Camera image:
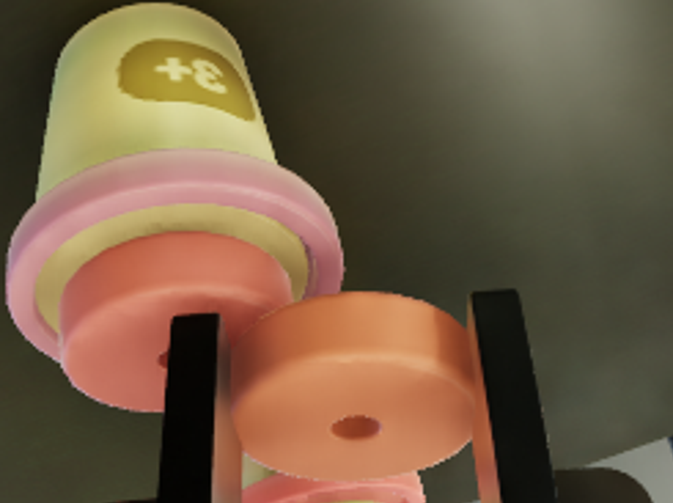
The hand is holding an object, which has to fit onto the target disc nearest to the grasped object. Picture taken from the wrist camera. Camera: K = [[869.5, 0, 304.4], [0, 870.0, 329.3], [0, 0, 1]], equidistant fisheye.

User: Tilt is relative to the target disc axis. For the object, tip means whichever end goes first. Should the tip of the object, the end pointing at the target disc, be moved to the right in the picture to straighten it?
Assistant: No
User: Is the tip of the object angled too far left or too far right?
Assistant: Too far right
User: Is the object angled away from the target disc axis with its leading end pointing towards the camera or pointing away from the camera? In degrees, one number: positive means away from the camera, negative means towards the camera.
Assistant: +5
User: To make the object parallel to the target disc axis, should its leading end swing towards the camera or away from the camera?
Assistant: Towards
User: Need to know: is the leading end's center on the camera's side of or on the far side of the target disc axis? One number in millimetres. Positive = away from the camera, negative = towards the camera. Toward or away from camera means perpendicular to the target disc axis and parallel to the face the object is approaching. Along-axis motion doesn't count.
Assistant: -1
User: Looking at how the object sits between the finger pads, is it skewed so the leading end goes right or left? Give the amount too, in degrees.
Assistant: 0 degrees
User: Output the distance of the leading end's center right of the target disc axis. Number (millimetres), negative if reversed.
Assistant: +25
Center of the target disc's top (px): (181, 360)
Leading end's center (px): (352, 364)
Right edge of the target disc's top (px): (301, 339)
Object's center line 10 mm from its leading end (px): (355, 423)
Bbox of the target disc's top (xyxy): [60, 290, 300, 414]
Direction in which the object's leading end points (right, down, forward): [-0.01, -0.82, 0.58]
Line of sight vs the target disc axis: 60 degrees
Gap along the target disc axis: 6 mm
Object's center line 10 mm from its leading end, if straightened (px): (365, 424)
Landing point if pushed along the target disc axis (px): (344, 330)
